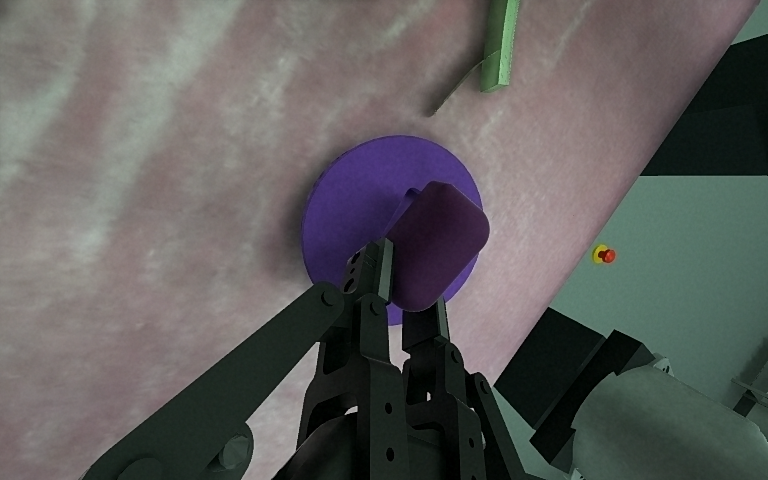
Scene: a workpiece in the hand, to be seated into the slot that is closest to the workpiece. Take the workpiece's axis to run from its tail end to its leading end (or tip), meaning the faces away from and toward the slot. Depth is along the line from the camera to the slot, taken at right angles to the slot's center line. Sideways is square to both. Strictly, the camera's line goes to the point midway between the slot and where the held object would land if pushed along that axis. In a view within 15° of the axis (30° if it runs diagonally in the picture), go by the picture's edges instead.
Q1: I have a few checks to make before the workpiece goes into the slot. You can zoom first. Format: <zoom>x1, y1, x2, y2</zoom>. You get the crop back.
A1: <zoom>310, 100, 510, 300</zoom>
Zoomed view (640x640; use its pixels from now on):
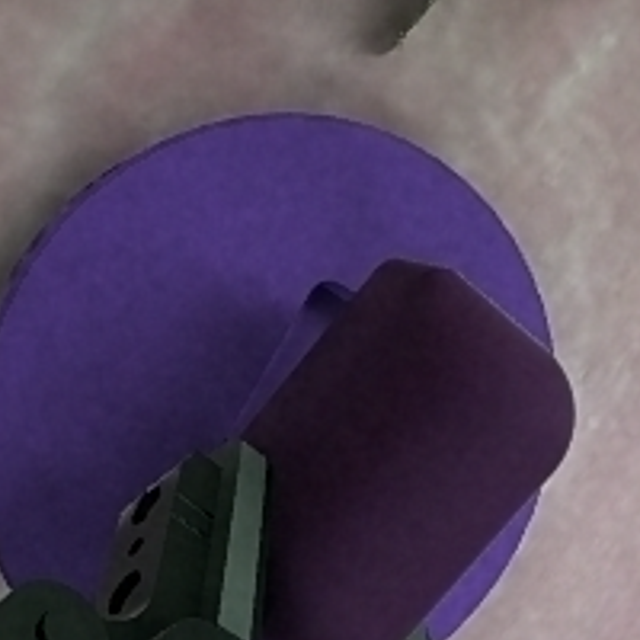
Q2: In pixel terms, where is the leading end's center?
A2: (328, 438)
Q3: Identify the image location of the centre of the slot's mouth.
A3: (296, 443)
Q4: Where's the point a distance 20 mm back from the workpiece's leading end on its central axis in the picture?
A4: (373, 476)
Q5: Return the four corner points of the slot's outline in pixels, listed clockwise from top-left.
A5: (322, 270), (426, 341), (273, 602), (161, 549)
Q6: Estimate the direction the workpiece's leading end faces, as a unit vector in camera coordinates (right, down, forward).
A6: [-0.25, -0.30, 0.92]
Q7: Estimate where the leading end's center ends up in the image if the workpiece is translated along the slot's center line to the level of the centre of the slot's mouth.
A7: (278, 412)
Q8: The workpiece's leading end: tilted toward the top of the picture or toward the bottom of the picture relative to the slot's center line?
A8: up
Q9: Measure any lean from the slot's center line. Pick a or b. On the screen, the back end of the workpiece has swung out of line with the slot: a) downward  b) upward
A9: a
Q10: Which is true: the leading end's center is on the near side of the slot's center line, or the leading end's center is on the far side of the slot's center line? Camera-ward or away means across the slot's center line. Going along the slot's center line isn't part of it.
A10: near side
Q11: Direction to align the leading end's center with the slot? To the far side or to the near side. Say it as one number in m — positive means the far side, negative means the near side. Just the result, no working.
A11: +0.0072
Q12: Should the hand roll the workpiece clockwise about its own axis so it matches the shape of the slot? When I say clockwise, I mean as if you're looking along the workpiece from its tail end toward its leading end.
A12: no
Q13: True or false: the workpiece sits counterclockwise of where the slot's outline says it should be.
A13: False.
